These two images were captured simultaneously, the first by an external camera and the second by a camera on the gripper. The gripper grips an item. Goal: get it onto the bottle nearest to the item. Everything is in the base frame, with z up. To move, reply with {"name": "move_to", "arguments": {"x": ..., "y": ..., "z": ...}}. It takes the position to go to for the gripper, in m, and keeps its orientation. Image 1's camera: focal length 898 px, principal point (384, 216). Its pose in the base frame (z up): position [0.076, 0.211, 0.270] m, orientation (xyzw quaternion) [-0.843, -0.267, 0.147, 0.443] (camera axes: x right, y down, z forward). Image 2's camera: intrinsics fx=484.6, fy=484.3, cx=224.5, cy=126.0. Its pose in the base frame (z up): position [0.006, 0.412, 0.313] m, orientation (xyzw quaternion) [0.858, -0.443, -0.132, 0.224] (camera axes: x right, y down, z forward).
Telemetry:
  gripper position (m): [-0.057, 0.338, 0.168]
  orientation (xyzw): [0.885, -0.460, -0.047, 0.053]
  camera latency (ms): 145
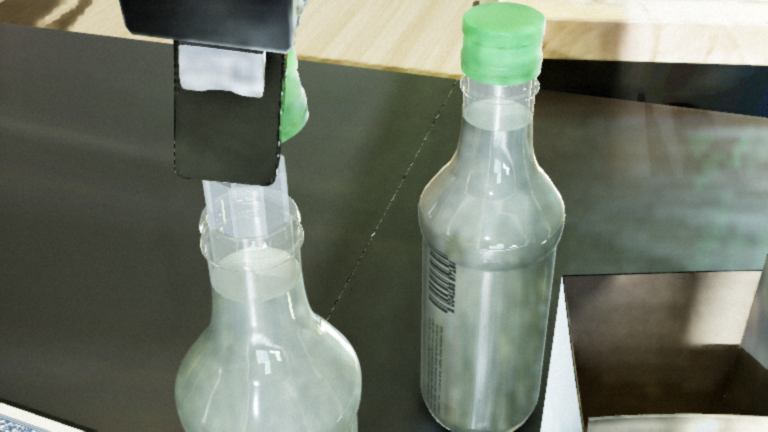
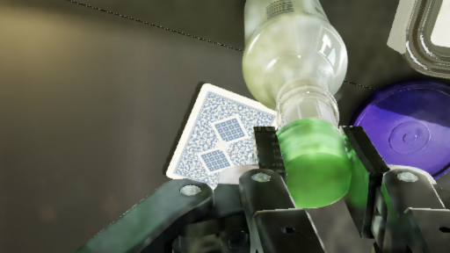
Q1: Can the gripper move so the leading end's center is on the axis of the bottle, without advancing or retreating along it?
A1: {"name": "move_to", "arguments": {"x": -0.057, "y": 0.333, "z": 0.168}}

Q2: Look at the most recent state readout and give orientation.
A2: [0.885, -0.460, -0.047, 0.053]

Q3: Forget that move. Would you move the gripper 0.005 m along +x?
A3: {"name": "move_to", "arguments": {"x": -0.052, "y": 0.338, "z": 0.168}}
